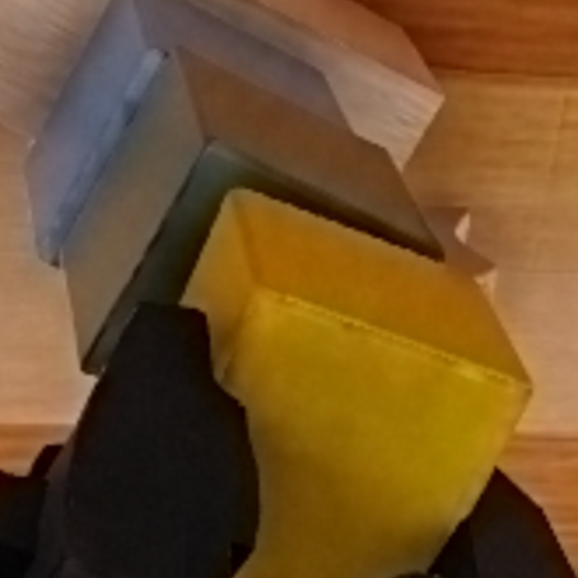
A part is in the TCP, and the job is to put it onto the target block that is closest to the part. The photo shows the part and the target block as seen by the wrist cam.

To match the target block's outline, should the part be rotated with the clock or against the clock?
with
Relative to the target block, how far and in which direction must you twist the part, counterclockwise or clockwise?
Twist it 6° clockwise.
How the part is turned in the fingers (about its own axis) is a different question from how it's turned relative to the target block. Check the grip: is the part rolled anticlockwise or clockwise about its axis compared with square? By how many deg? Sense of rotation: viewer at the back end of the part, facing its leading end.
Anticlockwise, 7°
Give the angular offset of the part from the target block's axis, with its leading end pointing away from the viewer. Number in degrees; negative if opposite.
5
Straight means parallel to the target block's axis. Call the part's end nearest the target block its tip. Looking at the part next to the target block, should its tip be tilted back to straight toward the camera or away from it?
Its tip should be tilted back toward the camera.
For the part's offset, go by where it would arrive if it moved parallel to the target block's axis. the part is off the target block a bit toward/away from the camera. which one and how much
away, 3.1 mm
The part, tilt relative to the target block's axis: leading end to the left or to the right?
Right
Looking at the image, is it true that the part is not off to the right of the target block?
No
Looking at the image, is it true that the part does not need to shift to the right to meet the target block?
Yes
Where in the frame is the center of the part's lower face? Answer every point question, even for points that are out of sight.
(300, 350)
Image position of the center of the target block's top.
(264, 313)
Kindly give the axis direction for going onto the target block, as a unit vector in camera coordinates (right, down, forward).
[-0.20, -0.53, 0.82]
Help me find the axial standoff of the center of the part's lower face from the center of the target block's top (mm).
4.5 mm
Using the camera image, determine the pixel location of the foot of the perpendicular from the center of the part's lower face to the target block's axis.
(271, 332)
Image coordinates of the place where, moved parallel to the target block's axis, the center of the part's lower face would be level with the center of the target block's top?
(292, 330)
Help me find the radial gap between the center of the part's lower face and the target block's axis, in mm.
3.8 mm
